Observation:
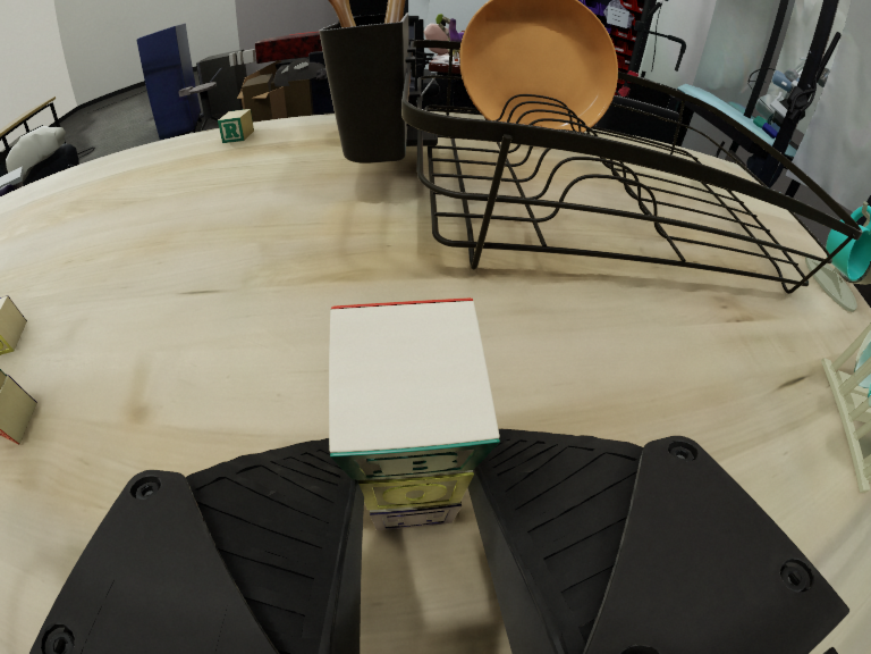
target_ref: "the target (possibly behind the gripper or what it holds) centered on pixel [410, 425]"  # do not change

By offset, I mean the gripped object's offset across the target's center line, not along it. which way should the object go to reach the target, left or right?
right
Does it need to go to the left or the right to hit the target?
right
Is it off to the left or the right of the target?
left
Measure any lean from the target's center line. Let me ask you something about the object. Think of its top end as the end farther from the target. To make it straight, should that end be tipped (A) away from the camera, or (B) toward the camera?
A
